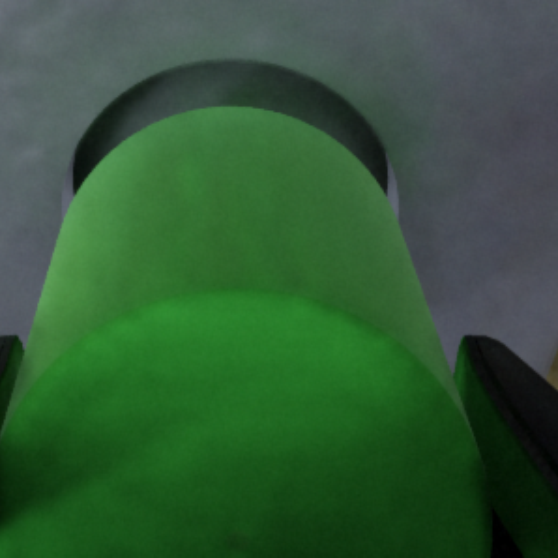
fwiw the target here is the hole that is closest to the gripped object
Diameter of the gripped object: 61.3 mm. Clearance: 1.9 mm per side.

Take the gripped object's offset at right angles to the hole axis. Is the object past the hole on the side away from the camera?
Yes
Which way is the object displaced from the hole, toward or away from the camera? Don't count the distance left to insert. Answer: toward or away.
away
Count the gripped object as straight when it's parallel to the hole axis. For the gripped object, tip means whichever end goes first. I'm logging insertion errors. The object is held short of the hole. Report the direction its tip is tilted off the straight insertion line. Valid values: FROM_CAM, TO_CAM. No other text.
FROM_CAM
